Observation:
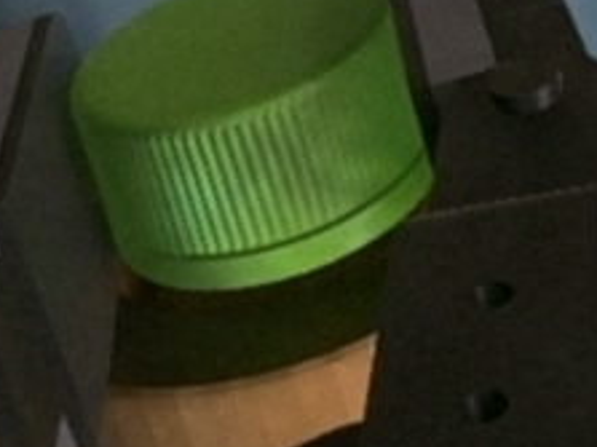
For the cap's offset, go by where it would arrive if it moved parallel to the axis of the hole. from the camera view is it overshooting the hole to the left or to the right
to the right
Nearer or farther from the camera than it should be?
nearer
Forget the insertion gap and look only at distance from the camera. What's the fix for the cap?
Move it away from the camera.
